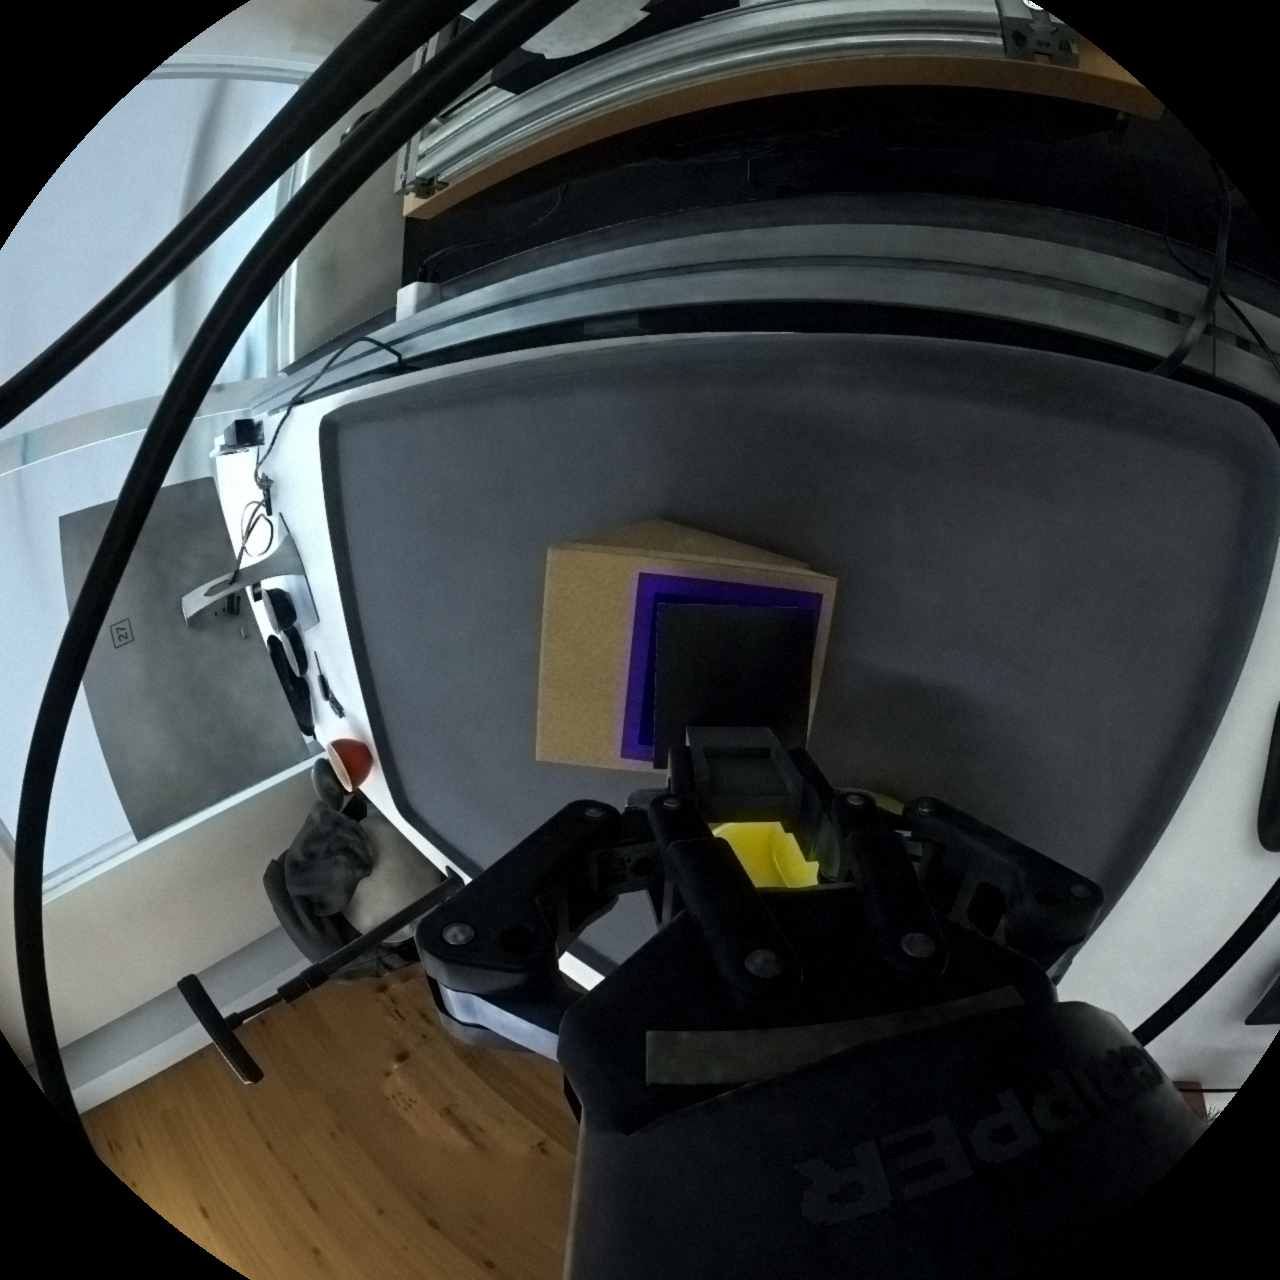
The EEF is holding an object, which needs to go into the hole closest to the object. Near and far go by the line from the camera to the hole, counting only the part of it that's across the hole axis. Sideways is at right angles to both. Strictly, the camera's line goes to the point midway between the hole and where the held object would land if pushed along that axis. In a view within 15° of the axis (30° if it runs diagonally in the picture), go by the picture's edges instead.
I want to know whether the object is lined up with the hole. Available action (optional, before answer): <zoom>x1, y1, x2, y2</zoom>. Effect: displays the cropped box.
<zoom>560, 460, 910, 810</zoom>
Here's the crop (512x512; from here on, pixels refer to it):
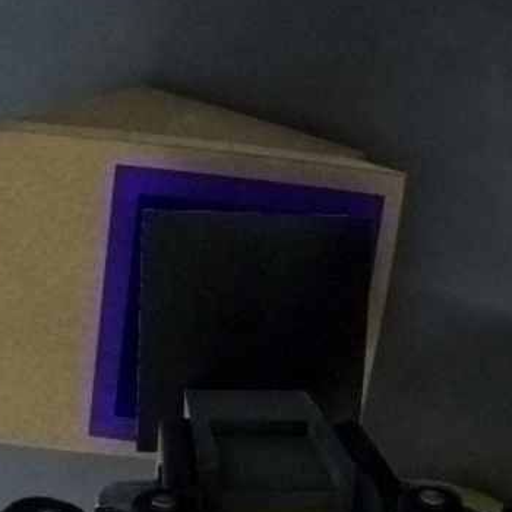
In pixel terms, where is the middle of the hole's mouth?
(235, 320)
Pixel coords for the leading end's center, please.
(252, 331)
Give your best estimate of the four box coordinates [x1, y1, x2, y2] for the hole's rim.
[113, 193, 358, 432]
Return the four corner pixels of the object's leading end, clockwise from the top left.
(142, 209), (369, 216), (349, 440), (136, 440)
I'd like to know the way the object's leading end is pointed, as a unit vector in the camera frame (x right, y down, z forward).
[0.03, -0.16, 0.99]
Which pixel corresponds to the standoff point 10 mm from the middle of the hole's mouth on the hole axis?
(241, 331)
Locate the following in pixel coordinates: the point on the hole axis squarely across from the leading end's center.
(244, 336)
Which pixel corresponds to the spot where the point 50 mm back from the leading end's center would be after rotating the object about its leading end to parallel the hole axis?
(296, 410)
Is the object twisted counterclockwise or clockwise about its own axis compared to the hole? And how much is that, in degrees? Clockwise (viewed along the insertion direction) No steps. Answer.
counterclockwise, 4.8°
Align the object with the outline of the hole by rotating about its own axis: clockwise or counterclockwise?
clockwise
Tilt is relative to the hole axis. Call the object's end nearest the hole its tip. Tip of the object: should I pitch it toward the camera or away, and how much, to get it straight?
Toward, 3.8°
